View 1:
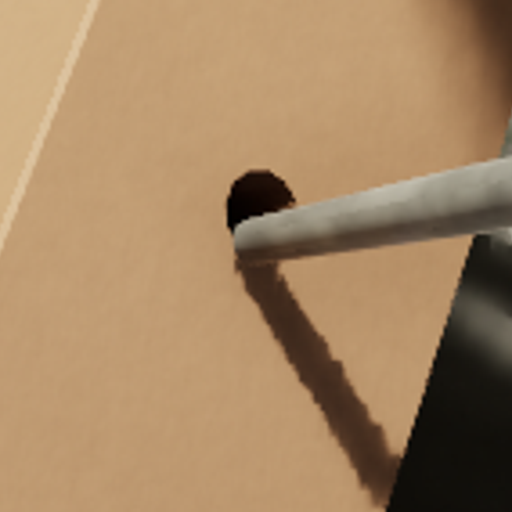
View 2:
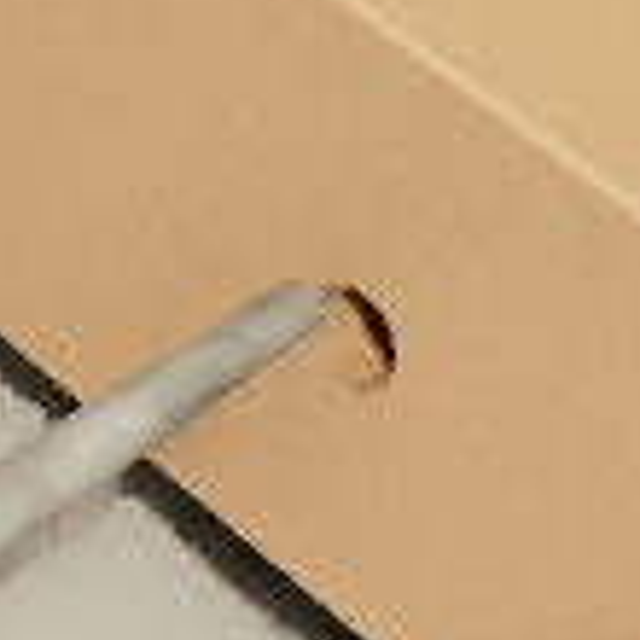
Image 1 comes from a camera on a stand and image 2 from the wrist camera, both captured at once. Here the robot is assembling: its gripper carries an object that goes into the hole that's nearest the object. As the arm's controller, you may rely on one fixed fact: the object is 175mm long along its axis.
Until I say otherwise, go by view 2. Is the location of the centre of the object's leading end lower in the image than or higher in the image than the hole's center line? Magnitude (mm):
Higher, 2.7 mm

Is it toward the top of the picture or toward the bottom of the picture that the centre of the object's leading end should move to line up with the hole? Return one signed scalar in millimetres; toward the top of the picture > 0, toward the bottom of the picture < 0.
-2.7

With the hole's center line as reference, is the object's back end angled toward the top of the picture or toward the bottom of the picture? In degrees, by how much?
Down, 4°

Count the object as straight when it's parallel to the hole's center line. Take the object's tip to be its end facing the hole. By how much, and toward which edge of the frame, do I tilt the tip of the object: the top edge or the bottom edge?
4° toward the bottom edge

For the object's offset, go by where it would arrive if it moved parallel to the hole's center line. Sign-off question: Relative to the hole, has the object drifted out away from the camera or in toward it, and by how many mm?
Out away from the camera, 0.7 mm

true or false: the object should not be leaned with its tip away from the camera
false
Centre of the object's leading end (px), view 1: (249, 242)
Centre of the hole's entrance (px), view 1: (262, 214)
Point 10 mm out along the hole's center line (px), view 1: (357, 193)
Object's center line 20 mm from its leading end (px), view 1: (468, 201)
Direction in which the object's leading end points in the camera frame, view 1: [-0.61, 0.21, 0.76]
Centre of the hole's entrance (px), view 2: (350, 339)
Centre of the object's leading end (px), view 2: (301, 305)
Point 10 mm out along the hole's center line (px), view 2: (207, 419)
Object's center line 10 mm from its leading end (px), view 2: (160, 399)
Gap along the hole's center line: 1.0 mm
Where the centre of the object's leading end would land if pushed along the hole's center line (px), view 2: (315, 297)
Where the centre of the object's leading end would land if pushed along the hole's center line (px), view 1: (240, 244)

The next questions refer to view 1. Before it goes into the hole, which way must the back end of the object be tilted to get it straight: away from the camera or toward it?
The back end must be tilted 5° toward the camera.

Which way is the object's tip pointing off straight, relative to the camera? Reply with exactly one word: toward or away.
toward
